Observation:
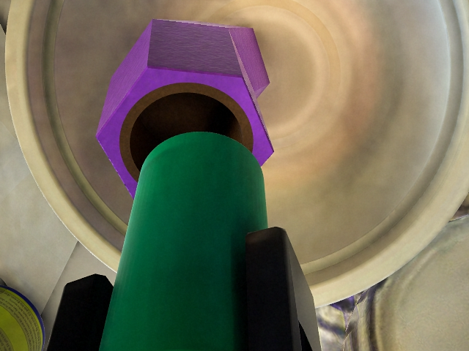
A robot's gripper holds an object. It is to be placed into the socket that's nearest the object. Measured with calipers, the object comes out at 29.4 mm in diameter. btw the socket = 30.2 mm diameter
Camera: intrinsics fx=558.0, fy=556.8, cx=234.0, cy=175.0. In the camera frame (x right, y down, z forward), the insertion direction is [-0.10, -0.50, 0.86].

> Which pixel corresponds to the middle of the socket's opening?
[187, 145]

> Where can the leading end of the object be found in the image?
[202, 183]

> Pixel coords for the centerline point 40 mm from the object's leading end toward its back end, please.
[193, 315]

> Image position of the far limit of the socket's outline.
[190, 193]

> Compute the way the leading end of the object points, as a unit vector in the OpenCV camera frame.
[-0.01, -0.57, 0.82]

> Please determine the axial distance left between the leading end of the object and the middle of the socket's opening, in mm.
19.9 mm

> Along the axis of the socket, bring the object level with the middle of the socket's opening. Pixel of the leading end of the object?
[198, 145]

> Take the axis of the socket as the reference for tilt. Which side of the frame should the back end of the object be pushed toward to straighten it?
Right

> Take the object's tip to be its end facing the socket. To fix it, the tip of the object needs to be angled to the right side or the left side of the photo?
It needs to be angled to the left side.

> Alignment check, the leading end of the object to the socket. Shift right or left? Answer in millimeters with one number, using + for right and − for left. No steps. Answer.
-3.1

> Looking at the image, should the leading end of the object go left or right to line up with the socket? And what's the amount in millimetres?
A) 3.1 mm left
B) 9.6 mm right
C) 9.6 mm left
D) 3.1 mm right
A

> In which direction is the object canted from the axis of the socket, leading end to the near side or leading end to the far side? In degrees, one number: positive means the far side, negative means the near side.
-5

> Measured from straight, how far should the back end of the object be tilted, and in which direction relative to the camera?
5°, toward the camera

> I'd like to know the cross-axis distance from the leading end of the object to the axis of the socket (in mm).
3.1 mm
